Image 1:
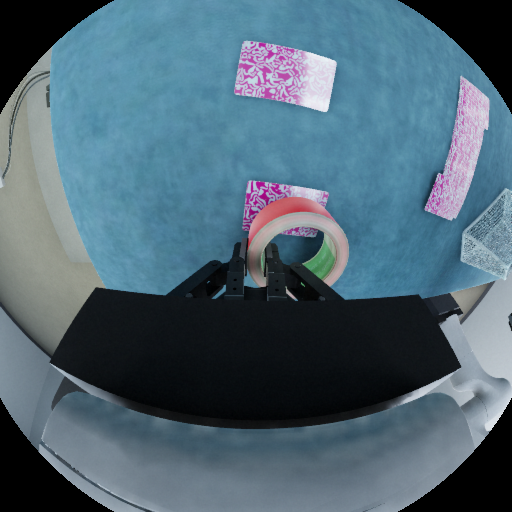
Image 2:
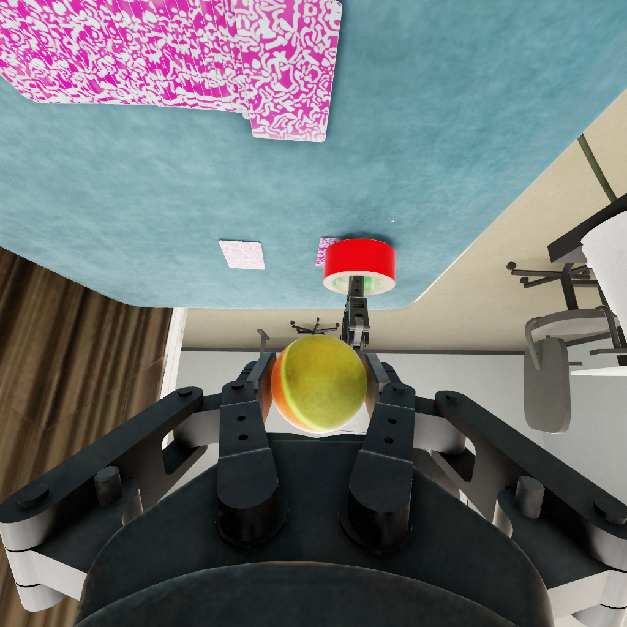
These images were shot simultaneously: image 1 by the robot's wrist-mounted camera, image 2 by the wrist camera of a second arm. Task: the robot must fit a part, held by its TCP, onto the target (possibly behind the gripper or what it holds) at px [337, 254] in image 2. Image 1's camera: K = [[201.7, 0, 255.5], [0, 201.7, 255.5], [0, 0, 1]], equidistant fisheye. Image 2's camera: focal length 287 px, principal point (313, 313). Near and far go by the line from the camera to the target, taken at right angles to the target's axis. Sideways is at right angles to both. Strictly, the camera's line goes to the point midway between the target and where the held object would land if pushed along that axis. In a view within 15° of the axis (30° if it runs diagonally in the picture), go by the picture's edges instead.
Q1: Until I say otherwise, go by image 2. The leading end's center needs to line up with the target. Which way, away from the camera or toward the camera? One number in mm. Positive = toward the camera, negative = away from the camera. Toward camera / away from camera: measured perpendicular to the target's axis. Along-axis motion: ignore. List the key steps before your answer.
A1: Image 2: leading end at (359, 255), target at (337, 254)
Image 1: leading end at (292, 239), target at (285, 211)
Let g be the gap along the axis, d the offset away from image 2's camera, and s the offset to the right in image 2
s ≈ 32.4 mm
In image 2 it looks 2.0 mm out along the axis: 0.88 g + 0.47 d - 0.02 s = 2.0
In image 1 it looks -4.1 mm across the axis (right is positive): -0.94 d - 0.34 s = -4.1
Solving: g = 6.9 mm, d = -7.4 mm
Answer: -7.4

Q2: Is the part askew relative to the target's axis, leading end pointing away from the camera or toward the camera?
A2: toward

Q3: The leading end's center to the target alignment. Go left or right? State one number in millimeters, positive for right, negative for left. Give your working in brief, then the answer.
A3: Leading end at (359, 255), target at (337, 254)
Gap along the axis ≈ 7.0 mm
Pushed straight on, it lands at (359, 250)
Its miss has a component of 22.3 px right
Scale that way ≈ 0.69 px/mm
Offset = 22.3 / 0.69 = 32.3 mm
Answer: -32.3

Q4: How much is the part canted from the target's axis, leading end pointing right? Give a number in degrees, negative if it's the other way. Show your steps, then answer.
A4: Leading end at (359, 255)
30 mm back along its center line: (358, 274)
If it were straight, that would be at (360, 274)
The difference has a component of 1.5 px left
At about 0.72 px/mm, that's 1.5 / 0.72 = 2.1 mm
Its rear end leans asin(2.1 / 30) = 4° that way, so its leading end points right
Answer: 4

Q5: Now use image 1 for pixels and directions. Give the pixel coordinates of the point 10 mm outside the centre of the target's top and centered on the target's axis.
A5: (287, 215)

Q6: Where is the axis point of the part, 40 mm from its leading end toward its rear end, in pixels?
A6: (298, 259)

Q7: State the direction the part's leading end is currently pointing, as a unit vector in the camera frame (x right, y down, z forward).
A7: [0.01, -0.55, 0.84]

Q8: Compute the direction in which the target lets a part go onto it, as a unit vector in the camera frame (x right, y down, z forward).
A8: [-0.04, -0.60, 0.80]

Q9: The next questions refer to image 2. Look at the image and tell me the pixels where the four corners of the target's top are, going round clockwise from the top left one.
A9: (320, 237), (363, 239), (350, 267), (315, 266)

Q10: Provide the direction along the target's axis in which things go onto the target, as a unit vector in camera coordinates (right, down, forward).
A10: [0.02, -0.96, 0.28]

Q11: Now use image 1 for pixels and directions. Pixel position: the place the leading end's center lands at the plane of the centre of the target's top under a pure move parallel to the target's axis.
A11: (291, 236)

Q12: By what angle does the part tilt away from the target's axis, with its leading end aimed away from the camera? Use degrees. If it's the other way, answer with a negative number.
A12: 5

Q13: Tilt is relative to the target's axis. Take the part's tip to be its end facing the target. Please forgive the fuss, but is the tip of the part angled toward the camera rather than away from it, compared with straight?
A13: No
